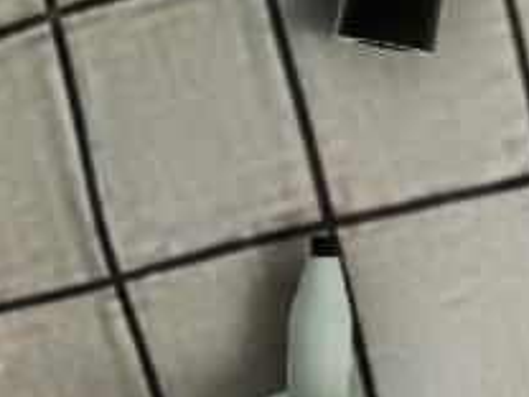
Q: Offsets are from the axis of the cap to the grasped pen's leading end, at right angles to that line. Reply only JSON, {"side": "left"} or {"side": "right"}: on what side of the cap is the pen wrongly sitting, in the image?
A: {"side": "left"}
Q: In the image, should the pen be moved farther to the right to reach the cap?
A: Yes
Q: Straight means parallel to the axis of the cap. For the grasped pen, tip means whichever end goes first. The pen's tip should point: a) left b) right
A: b
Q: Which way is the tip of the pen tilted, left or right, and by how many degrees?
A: Left, 8 degrees
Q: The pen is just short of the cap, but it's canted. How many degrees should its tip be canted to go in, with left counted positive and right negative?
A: -8°
